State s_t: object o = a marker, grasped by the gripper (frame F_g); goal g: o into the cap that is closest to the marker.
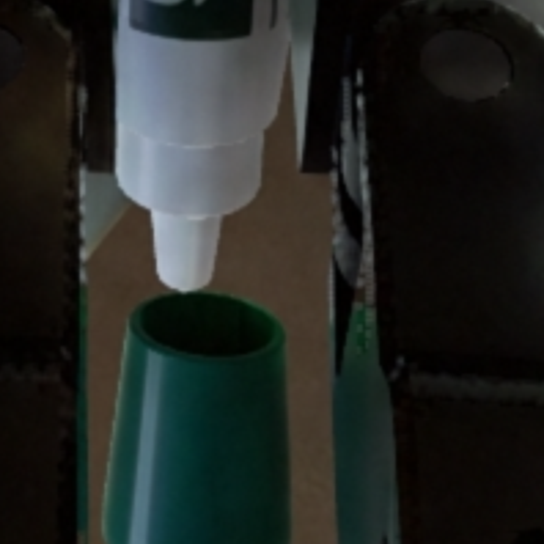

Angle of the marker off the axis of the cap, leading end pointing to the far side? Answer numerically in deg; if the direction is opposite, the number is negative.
11

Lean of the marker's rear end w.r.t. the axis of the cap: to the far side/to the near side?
Near side

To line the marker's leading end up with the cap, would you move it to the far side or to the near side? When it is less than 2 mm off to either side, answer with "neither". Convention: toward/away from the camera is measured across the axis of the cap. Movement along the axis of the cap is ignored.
Far side

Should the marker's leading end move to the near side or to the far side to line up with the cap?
Far side

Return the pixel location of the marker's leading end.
(184, 292)

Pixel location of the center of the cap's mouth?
(206, 324)

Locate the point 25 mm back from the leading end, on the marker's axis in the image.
(192, 55)

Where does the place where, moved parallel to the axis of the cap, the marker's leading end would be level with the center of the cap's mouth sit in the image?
(181, 346)

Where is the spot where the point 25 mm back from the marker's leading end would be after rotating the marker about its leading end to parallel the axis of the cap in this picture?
(196, 35)
